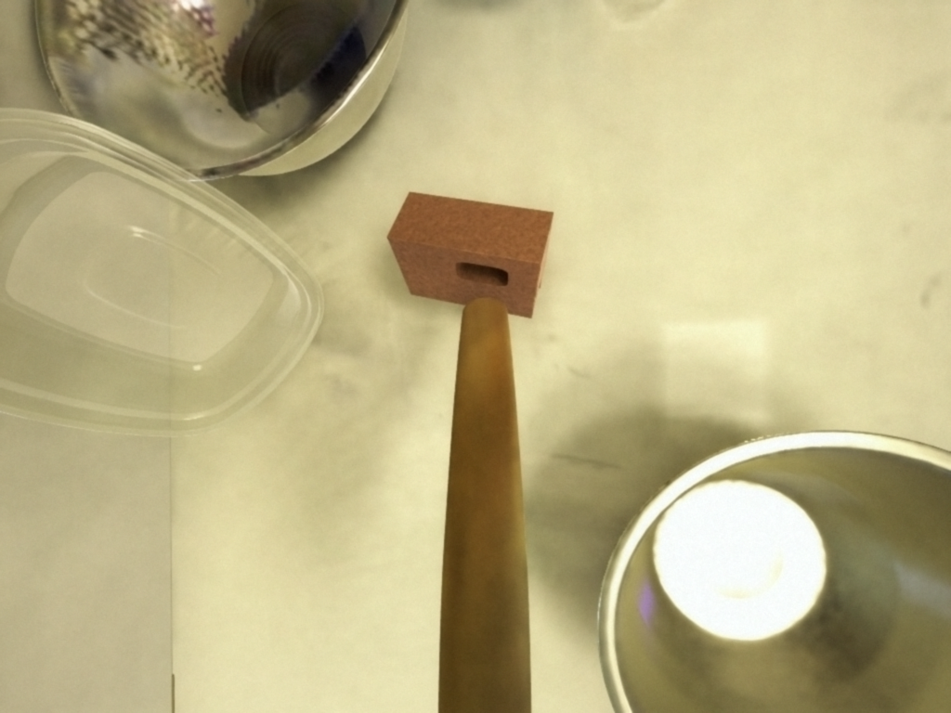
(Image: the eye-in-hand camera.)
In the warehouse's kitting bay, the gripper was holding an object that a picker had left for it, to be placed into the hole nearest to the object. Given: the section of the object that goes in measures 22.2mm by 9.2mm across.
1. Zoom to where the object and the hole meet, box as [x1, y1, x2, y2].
[310, 210, 610, 510]
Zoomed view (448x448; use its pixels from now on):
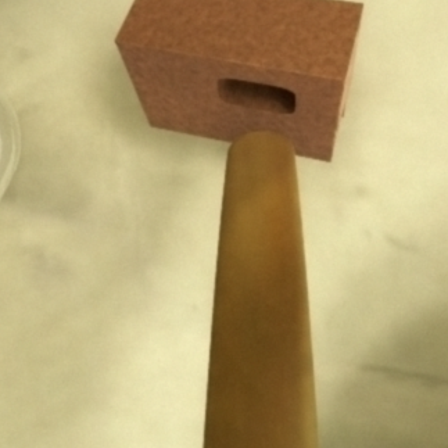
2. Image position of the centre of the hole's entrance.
(256, 96)
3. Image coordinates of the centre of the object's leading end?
(261, 141)
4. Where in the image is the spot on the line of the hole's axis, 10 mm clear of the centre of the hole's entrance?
(248, 120)
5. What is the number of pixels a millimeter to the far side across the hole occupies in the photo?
1.9
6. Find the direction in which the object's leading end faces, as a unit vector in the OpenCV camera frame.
[0.02, -0.81, 0.59]
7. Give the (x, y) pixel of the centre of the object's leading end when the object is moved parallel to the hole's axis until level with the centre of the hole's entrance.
(273, 102)
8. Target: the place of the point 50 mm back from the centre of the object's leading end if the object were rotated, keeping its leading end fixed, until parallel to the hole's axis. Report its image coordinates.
(215, 287)
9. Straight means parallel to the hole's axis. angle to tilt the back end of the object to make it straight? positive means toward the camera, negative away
-14.8°
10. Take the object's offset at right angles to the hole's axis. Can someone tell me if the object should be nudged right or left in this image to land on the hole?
It should be nudged left.
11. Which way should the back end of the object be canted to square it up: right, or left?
It should be canted left.
